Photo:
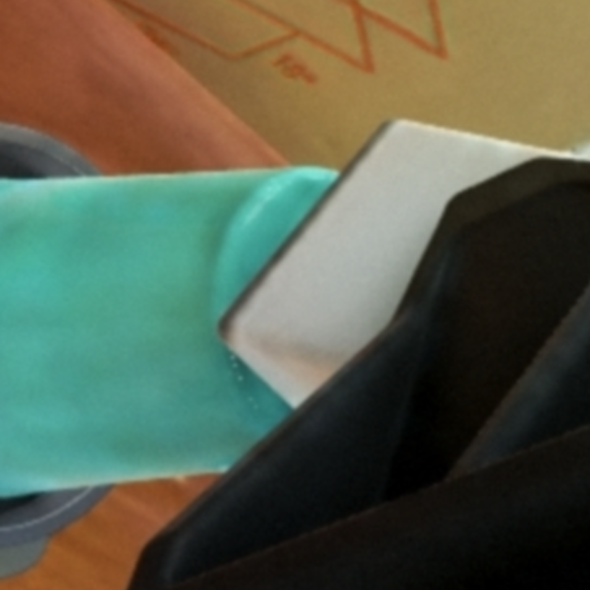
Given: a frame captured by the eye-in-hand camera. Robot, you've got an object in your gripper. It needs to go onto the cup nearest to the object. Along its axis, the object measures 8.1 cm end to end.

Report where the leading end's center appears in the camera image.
(390, 308)
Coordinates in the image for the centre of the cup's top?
(330, 312)
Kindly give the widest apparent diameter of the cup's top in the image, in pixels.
292 px
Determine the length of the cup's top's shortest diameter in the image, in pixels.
197 px
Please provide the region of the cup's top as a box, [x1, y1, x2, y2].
[224, 167, 422, 459]
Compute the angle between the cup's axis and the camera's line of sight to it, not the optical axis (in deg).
48°
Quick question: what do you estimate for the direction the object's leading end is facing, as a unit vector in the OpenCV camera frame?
[-0.57, -0.08, 0.82]
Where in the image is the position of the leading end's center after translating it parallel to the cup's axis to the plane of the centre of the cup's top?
(330, 313)
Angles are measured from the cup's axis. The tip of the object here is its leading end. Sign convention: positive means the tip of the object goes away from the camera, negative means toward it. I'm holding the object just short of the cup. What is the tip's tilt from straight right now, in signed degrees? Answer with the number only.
19
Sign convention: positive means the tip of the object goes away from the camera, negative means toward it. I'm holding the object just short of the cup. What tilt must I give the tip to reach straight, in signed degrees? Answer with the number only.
-19
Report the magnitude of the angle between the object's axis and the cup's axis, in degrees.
22°
